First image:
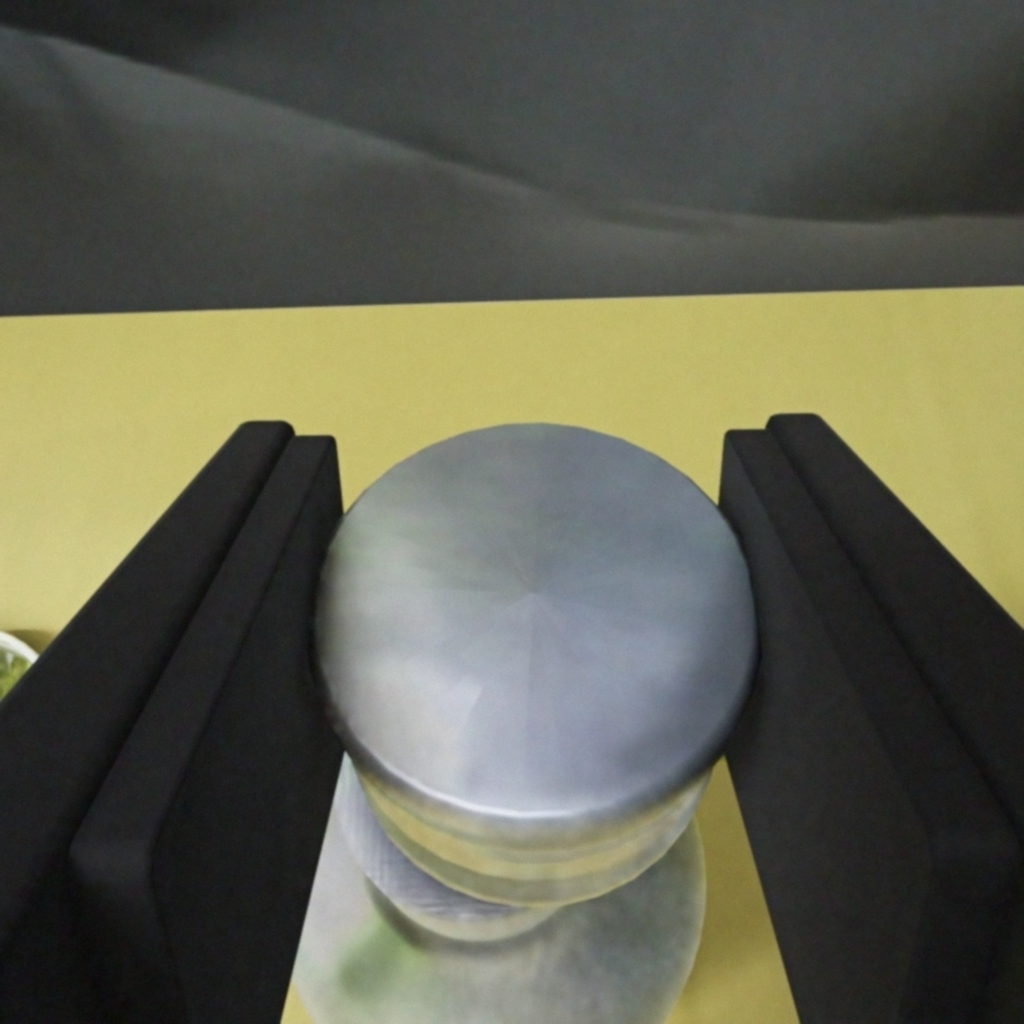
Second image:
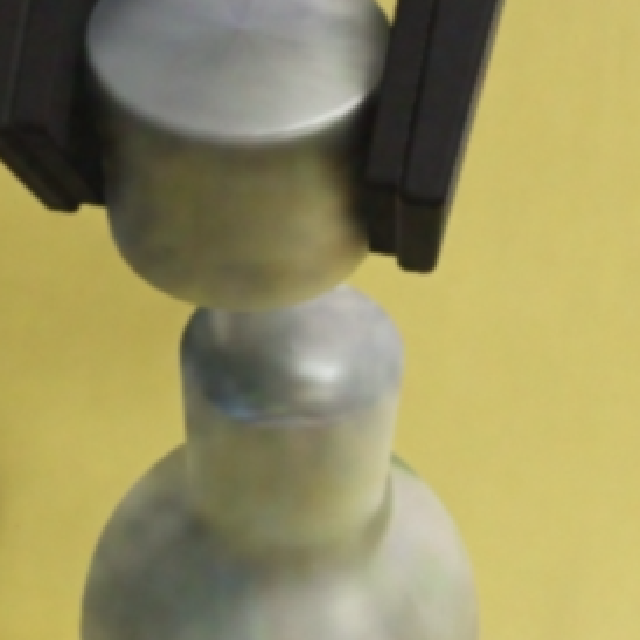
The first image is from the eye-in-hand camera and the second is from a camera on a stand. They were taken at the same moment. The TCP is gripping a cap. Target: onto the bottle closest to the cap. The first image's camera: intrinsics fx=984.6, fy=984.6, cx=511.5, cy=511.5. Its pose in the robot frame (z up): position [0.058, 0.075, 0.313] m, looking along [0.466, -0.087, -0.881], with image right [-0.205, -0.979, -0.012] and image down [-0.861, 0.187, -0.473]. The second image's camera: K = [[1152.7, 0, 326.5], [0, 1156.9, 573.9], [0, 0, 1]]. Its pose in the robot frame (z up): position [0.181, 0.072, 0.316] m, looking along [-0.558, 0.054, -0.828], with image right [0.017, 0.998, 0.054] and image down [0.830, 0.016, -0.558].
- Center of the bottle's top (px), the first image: (471, 771)
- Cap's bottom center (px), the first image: (532, 722)
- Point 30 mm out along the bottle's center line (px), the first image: (450, 669)
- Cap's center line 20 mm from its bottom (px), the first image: (533, 610)
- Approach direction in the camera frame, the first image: [0.01, 0.47, 0.88]
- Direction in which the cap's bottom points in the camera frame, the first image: [0.01, 0.54, 0.84]
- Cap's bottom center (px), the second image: (244, 217)
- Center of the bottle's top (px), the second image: (292, 350)
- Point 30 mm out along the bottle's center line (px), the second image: (301, 130)
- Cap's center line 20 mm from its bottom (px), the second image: (240, 52)
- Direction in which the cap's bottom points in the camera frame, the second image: [-0.04, 0.49, 0.87]
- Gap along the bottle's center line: 18.0 mm
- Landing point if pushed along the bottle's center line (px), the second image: (245, 339)
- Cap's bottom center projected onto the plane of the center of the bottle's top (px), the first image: (531, 775)
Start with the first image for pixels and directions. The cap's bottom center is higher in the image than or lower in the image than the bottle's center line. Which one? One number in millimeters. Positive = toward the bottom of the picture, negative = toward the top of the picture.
+0.4
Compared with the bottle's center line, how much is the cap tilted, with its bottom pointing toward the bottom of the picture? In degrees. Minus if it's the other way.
+4
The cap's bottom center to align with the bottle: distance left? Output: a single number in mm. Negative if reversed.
+5.9
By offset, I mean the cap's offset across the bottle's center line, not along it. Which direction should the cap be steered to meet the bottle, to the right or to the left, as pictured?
It should be steered to the left.
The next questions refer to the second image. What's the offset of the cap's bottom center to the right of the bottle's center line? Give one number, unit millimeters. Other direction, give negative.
-5.7
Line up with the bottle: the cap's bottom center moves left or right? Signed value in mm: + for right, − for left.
+5.7
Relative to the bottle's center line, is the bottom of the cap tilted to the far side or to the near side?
Far side
